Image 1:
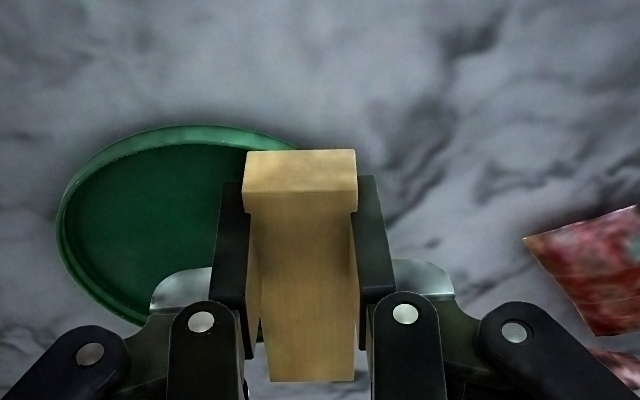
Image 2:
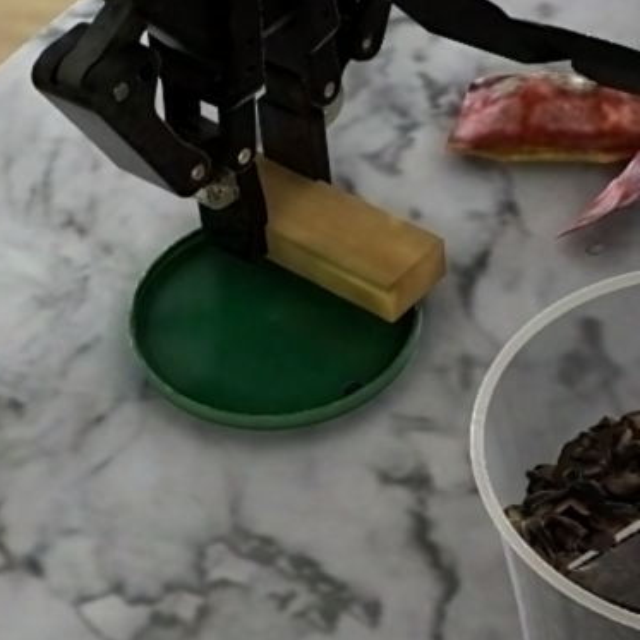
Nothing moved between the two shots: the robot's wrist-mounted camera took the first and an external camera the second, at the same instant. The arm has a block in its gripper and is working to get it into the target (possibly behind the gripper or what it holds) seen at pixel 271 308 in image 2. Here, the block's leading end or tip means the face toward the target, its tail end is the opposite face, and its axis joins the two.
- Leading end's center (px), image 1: (307, 259)
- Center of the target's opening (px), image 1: (215, 260)
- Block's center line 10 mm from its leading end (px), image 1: (306, 288)
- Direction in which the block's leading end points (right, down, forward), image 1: [0.00, -0.67, 0.74]
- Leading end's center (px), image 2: (321, 249)
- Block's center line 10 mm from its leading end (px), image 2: (317, 225)
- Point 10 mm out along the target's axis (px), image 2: (269, 285)
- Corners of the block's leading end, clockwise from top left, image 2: (202, 225), (255, 180), (447, 274), (393, 324)
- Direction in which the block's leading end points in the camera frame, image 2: [0.22, 0.70, 0.68]
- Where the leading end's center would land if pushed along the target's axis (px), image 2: (321, 255)
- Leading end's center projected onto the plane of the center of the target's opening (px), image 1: (307, 251)

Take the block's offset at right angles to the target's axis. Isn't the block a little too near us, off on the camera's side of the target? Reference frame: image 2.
No

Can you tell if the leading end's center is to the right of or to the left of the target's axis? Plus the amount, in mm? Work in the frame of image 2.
16.5 mm right

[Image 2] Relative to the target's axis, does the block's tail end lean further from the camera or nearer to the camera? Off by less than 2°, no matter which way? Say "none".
none

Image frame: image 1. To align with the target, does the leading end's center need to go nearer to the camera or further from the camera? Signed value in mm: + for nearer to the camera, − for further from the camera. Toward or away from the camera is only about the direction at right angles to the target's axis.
-6.4

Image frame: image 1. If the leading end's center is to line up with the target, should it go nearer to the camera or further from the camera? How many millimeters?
6.4 mm further
